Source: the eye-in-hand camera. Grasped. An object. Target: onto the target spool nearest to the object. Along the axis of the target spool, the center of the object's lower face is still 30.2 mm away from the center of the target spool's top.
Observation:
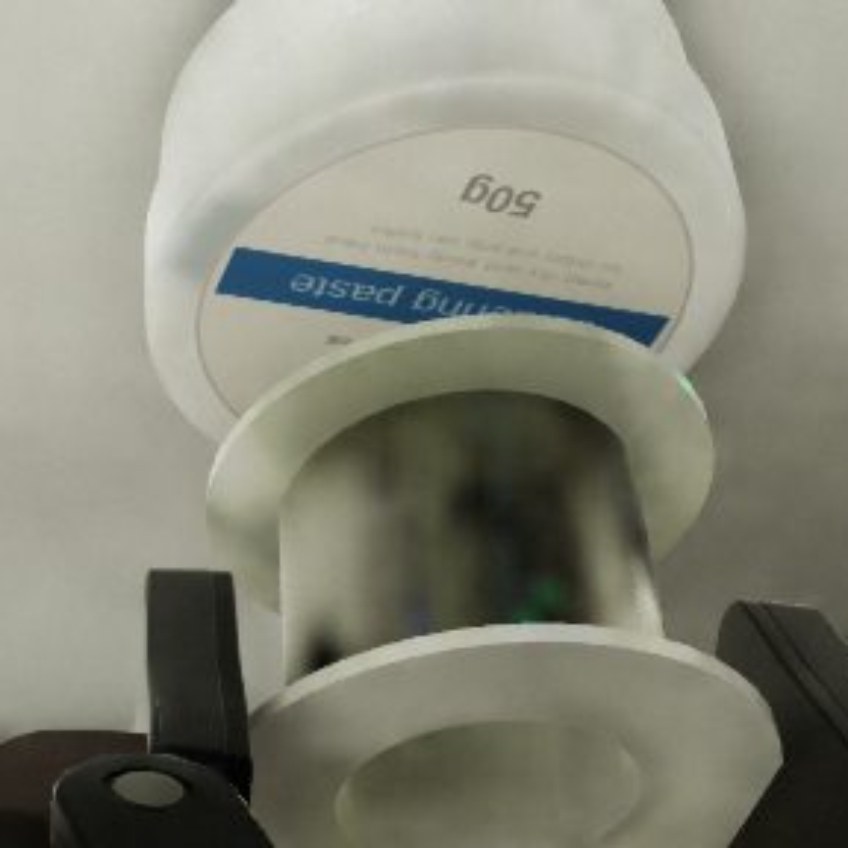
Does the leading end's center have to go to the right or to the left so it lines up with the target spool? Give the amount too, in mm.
right, 0.6 mm
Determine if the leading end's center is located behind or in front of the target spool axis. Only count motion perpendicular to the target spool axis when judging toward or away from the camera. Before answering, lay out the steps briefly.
Leading end at (452,489), target spool at (438,313)
Gap along the axis ≈ 30.2 mm
Pushed straight on, it lands at (426,257)
Its miss has a component of 57.6 px toward the viewer
Scale that way ≈ 7.42 px/mm
Offset = 57.6 / 7.42 = 7.8 mm
=> in front
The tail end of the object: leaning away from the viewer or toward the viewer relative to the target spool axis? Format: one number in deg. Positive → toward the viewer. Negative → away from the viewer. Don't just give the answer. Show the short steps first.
If it were straight, the object would be seen about 49° from end-on
It's seen about 50° from end-on
Its tail end leans 50 - 49 = 1° away from the viewer, so its leading end points toward the viewer
=> -1
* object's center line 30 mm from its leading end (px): (481,777)
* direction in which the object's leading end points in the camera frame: [0.04, -0.81, 0.59]
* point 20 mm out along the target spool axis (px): (455,460)
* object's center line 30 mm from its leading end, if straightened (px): (484,772)
